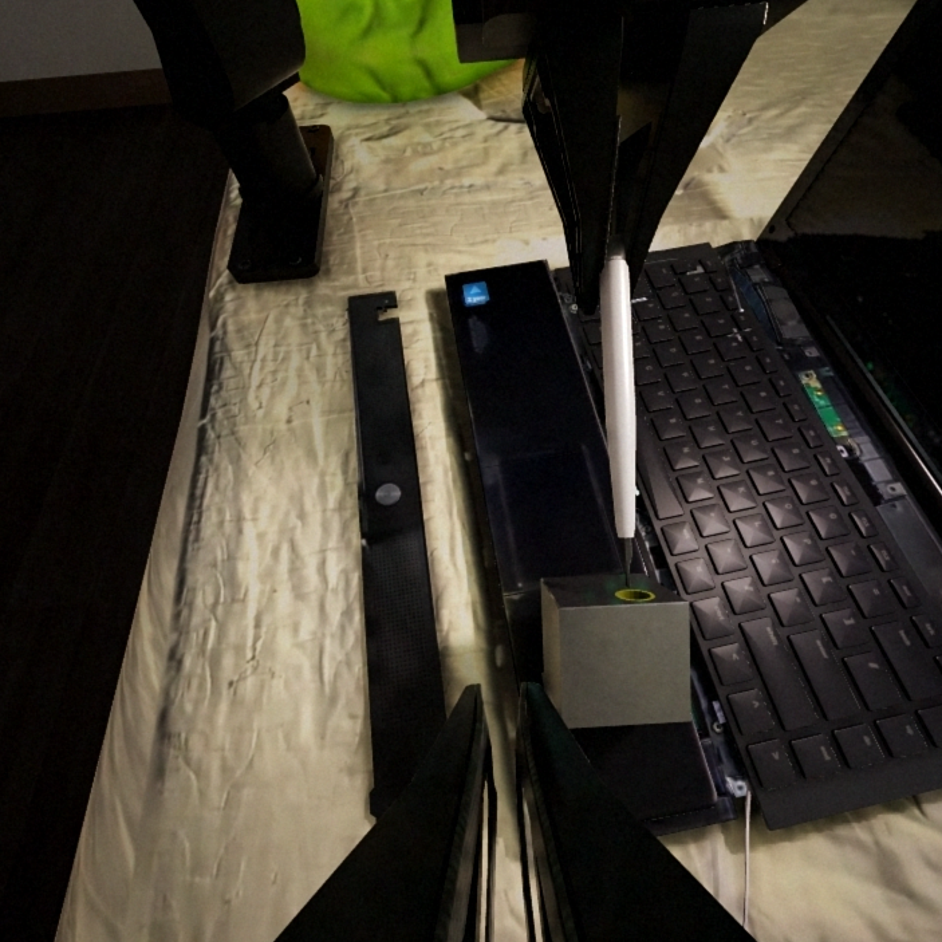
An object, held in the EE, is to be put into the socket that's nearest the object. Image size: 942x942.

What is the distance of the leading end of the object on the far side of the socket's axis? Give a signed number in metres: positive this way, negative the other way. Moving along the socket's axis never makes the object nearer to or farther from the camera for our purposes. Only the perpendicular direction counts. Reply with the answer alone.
-0.003

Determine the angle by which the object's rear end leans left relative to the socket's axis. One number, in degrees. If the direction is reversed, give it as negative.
+1

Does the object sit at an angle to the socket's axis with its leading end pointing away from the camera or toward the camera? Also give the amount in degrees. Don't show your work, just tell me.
toward, 4°

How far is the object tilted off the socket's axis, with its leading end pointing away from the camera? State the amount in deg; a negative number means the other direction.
-4

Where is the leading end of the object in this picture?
(628, 590)

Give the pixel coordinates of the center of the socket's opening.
(634, 595)

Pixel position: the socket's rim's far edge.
(634, 590)

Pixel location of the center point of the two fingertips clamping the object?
(604, 307)

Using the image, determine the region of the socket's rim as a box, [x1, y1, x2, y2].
[618, 590, 650, 599]

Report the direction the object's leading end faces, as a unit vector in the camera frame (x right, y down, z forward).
[0.04, 1.00, -0.03]

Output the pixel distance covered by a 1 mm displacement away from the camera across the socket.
0.8

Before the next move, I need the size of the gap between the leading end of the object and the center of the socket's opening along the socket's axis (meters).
0.003 m

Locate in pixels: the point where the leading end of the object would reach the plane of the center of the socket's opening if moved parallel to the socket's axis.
(628, 597)
